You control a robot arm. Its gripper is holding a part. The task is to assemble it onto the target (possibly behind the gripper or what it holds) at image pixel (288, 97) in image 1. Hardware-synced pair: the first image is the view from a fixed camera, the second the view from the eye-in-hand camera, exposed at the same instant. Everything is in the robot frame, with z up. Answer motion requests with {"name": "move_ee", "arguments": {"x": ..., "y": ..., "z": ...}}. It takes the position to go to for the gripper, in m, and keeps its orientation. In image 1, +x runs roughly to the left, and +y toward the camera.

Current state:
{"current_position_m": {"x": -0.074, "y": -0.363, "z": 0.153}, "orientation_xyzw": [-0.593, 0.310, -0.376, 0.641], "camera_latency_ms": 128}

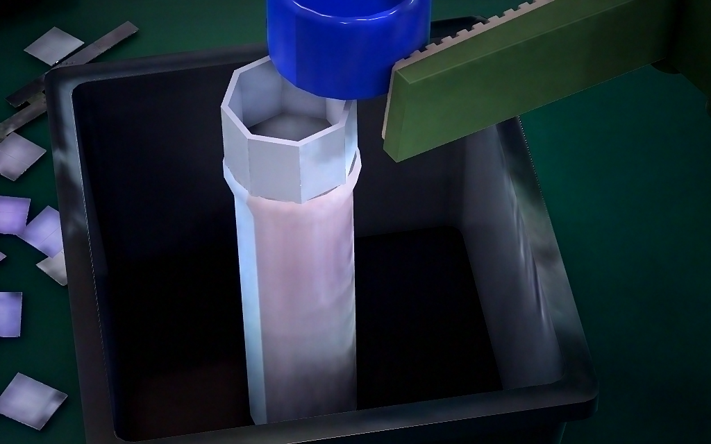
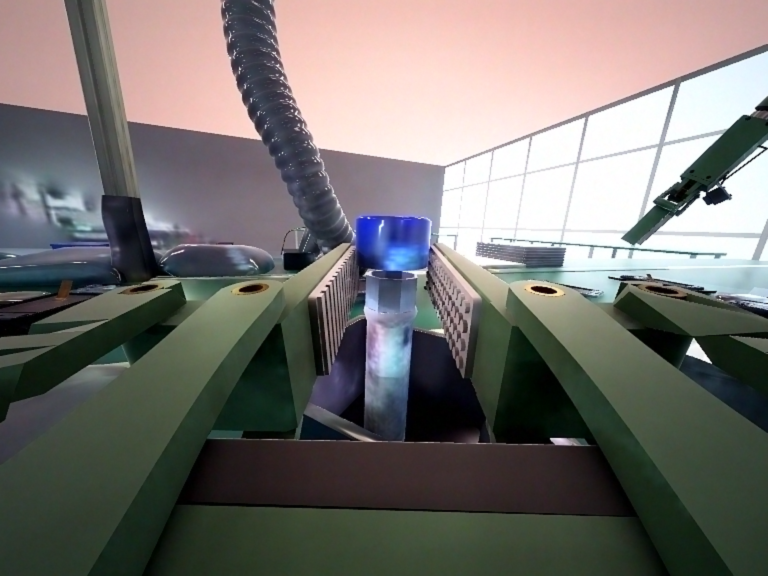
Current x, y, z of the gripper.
{"x": -0.074, "y": -0.363, "z": 0.153}

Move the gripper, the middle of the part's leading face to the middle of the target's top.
{"name": "move_ee", "arguments": {"x": -0.061, "y": -0.356, "z": 0.145}}
